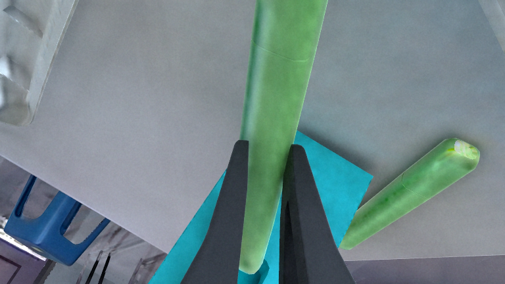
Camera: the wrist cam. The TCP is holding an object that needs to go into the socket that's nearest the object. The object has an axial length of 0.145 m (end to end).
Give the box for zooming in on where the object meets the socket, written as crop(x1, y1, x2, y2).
crop(170, 164, 290, 284)
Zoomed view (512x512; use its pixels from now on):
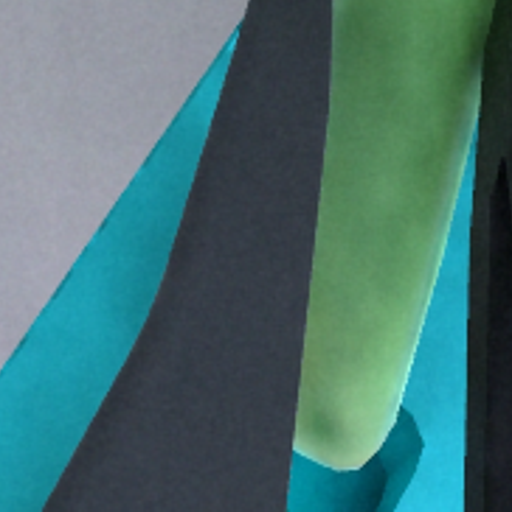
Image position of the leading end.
(317, 420)
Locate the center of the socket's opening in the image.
(320, 439)
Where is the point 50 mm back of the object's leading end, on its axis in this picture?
(374, 106)
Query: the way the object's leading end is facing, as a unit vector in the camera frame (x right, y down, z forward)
[-0.10, 0.67, 0.74]
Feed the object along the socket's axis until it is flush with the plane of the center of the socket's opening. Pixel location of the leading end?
(304, 437)
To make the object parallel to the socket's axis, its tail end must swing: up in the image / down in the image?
down
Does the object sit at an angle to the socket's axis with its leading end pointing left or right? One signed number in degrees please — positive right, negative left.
4
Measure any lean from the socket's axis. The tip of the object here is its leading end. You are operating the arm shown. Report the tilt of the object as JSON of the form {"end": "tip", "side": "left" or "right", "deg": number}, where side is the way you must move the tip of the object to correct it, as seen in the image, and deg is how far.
{"end": "tip", "side": "left", "deg": 4}
